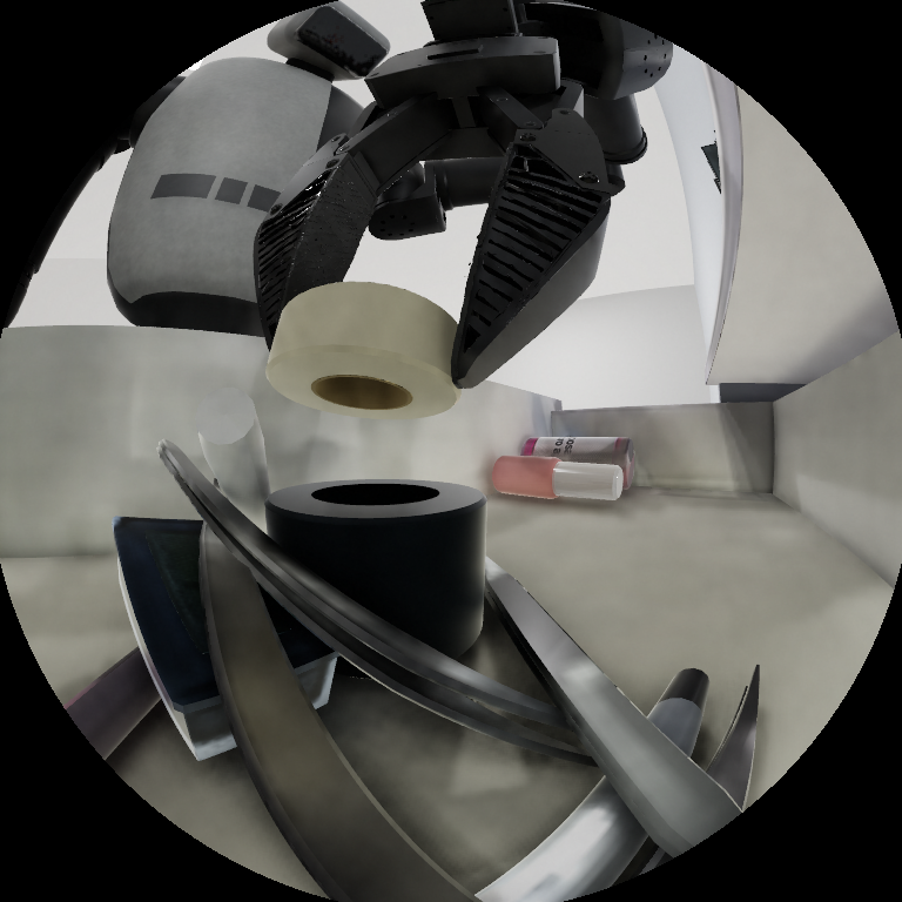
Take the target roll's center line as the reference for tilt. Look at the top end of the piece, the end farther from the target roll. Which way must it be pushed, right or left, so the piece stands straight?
Left
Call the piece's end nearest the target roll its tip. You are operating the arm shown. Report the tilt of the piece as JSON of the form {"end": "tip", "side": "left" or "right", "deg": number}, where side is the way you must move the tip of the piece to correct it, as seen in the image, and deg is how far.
{"end": "tip", "side": "right", "deg": 6}
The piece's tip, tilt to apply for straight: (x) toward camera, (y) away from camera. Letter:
y
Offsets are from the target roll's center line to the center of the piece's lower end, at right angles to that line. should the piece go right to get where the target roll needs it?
yes
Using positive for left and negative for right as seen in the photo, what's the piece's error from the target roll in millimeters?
+3 mm
